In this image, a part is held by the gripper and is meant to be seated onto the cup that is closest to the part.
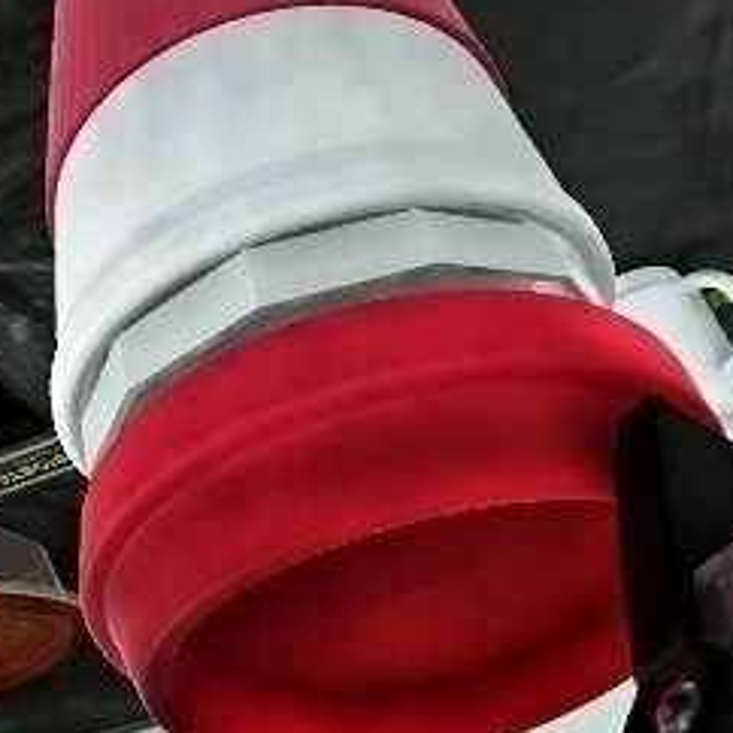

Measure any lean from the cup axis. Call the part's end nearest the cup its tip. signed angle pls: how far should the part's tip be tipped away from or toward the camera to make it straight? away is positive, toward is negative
-11°

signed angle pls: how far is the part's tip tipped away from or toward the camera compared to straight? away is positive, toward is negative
+11°

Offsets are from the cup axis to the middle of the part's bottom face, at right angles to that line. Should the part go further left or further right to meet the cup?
left

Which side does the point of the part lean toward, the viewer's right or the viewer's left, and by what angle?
The viewer's right, 3°

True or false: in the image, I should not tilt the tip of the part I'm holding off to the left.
False

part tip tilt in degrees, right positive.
3
